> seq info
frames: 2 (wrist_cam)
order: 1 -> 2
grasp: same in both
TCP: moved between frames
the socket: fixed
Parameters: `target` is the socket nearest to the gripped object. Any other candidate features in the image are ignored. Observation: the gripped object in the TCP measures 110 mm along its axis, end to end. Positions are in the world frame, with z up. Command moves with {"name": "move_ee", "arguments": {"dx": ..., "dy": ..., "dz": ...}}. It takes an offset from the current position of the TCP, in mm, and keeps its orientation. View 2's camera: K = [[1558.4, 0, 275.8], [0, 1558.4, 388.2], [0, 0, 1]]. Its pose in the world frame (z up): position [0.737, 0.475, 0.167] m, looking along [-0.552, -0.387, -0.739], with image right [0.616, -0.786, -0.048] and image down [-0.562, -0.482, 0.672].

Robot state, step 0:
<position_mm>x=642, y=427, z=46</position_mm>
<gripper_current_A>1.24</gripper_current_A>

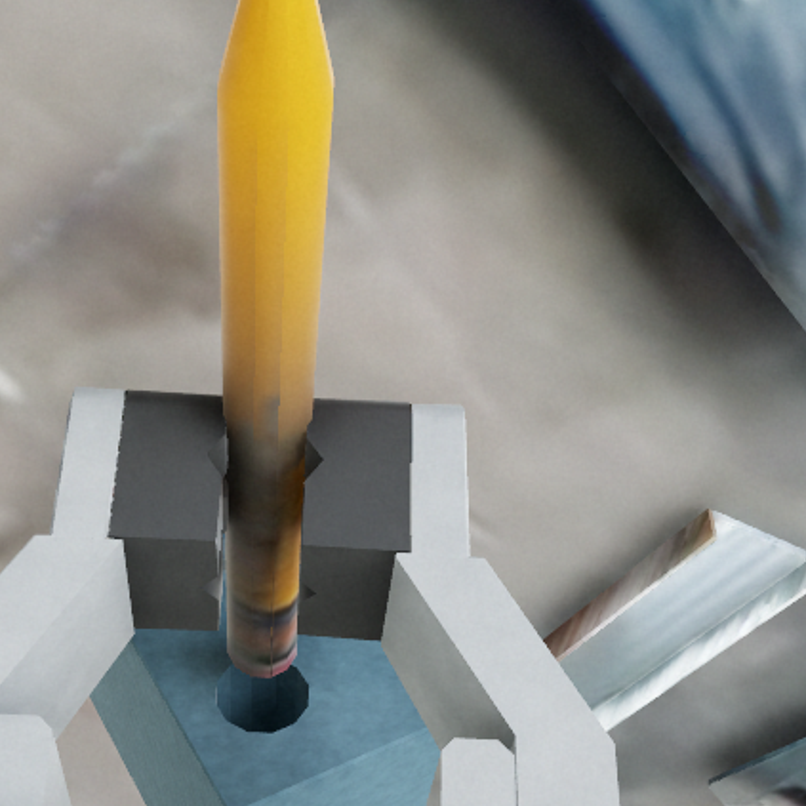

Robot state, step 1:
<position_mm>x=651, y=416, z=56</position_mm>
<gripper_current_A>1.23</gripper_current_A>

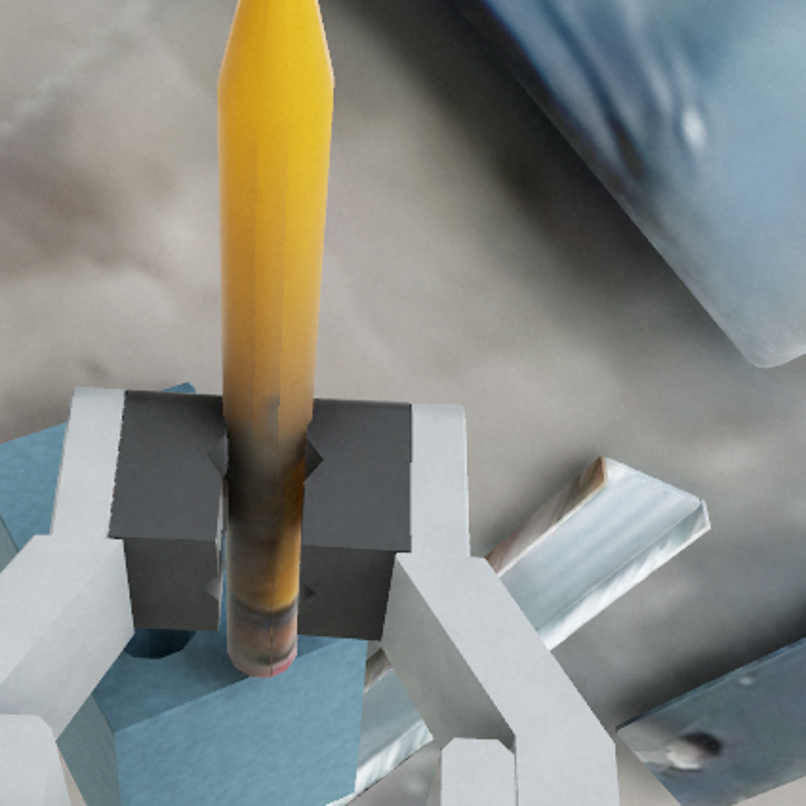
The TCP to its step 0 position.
{"name": "move_ee", "arguments": {"dx": -9, "dy": 11, "dz": -10}}
